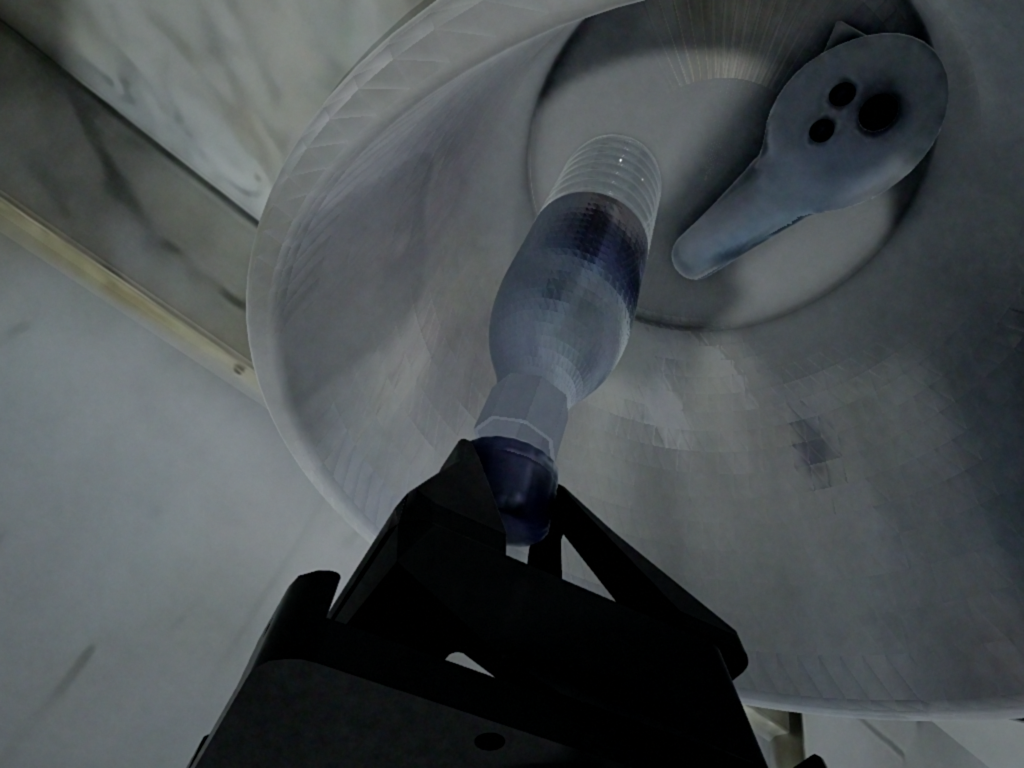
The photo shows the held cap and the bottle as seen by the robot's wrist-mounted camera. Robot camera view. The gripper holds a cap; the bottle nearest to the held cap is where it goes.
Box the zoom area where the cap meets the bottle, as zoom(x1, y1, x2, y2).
zoom(450, 360, 630, 540)
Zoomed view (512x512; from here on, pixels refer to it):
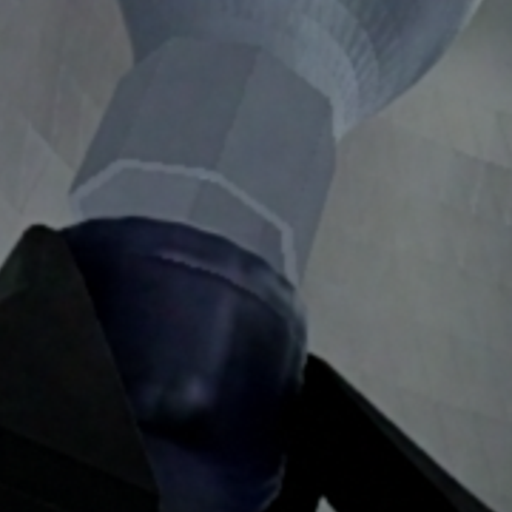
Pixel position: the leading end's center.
(170, 288)
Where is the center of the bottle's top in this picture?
(183, 242)
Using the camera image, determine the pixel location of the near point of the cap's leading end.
(198, 216)
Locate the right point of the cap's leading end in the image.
(305, 327)
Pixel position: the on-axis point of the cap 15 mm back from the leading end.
(141, 400)
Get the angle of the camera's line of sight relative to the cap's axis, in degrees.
59.8 degrees
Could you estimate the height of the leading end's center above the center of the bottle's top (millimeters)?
2.9 mm
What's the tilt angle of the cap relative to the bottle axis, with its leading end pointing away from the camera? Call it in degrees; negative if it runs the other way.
-3.9
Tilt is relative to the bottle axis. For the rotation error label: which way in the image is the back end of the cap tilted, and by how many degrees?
Right, 5.0°
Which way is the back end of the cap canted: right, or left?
It's canted right.
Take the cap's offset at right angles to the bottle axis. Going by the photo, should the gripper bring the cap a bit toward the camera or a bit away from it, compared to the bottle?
A bit toward the camera, 5.4 mm.
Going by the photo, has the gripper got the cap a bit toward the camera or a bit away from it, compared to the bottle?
A bit away from the camera, 5.4 mm.
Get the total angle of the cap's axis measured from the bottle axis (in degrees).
6.3 degrees
